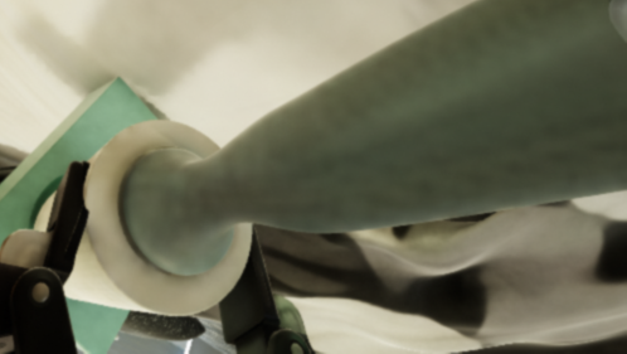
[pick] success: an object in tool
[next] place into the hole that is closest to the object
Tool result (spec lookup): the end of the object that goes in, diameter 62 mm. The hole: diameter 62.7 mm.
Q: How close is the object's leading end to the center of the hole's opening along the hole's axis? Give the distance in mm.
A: 7.9 mm

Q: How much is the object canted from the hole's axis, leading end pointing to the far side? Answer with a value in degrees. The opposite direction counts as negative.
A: 10

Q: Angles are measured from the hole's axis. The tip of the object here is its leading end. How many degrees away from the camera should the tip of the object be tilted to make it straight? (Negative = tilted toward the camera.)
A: -10°

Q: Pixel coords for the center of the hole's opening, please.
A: x=83, y=225

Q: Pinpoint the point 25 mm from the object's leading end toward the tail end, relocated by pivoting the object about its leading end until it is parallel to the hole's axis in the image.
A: x=111, y=237

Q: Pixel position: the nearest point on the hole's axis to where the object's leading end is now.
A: x=89, y=225

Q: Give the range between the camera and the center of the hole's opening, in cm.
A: 22.5 cm

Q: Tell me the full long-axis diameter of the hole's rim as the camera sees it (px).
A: 118

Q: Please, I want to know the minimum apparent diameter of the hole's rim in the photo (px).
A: 100

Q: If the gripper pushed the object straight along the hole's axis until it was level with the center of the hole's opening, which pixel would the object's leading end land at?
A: x=83, y=234

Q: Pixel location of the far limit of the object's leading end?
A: x=141, y=238

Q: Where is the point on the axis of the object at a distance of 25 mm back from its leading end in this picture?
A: x=104, y=230

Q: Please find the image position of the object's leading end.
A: x=89, y=235
